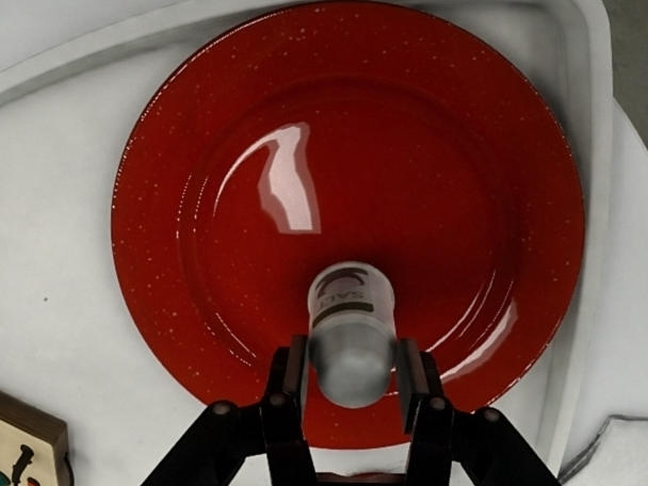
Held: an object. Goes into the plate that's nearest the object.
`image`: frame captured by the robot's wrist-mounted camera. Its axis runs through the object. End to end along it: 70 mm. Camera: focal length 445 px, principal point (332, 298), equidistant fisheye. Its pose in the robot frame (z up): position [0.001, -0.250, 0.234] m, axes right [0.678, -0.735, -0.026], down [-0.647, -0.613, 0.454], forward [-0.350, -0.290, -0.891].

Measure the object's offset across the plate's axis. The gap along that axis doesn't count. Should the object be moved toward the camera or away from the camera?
toward the camera
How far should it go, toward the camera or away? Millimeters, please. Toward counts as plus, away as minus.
+23.7 mm
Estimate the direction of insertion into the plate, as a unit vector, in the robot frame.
[0.00, 0.00, -1.00]
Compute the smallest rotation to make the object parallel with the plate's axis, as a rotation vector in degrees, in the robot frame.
[-1, 0, 0]
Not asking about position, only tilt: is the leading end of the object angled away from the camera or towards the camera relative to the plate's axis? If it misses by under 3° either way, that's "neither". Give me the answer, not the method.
neither
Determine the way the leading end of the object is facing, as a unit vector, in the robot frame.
[-0.01, 0.01, -1.00]
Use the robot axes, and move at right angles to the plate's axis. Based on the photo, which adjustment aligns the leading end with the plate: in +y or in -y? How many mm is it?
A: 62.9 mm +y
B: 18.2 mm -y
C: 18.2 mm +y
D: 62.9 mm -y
C
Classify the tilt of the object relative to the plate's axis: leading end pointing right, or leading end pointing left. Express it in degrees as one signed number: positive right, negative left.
-1
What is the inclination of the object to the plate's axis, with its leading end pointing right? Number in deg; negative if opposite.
-1
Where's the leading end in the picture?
(351, 301)
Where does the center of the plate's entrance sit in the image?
(345, 254)
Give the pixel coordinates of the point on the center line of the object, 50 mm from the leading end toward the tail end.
(353, 355)
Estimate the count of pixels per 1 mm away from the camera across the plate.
1.8
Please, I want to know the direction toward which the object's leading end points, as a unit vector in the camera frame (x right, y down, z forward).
[0.02, -0.46, 0.89]
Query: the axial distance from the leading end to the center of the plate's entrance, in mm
6.7 mm
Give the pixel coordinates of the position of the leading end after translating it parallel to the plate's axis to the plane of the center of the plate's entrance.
(351, 295)
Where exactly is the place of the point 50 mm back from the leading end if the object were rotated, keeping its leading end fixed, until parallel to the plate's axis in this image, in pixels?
(352, 355)
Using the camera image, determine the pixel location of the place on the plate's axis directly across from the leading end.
(345, 258)
